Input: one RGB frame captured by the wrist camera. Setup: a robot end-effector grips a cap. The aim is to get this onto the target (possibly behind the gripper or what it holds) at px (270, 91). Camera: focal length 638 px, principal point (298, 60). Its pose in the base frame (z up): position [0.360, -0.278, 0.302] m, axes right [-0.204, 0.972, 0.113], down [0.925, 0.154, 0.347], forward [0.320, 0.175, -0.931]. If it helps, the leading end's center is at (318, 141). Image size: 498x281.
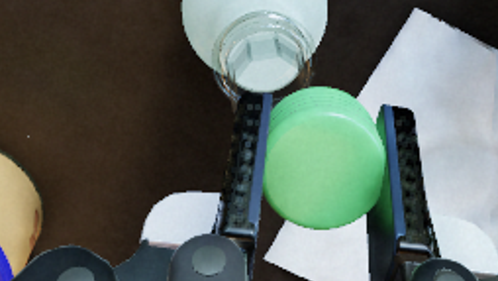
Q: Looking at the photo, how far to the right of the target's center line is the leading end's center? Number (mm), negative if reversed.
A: 8.0
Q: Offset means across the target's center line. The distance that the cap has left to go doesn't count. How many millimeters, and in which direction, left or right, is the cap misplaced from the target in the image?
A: 8.0 mm, right
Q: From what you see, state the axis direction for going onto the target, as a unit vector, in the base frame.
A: [0.00, 0.00, -1.00]
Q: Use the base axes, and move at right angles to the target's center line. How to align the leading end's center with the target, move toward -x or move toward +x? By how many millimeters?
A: -x, 4.0 mm
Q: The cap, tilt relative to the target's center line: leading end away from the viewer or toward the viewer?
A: away
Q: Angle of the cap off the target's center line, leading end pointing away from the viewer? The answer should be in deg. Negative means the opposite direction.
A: 9
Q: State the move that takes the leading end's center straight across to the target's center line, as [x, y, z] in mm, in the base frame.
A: [-4.0, -10.6, 0.0]
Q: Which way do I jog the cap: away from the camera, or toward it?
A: toward
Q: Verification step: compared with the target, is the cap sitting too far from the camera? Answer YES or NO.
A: YES
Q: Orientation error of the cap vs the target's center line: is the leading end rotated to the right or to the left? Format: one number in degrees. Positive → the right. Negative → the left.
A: 4
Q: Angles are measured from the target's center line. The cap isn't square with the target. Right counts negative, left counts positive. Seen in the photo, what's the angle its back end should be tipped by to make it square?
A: -4°
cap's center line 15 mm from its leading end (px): (322, 167)
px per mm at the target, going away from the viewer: 3.9
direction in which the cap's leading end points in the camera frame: [-0.02, -0.21, 0.98]
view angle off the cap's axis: 20°
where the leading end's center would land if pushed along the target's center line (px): (309, 113)
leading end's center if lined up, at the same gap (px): (275, 118)
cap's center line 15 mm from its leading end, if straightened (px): (329, 177)
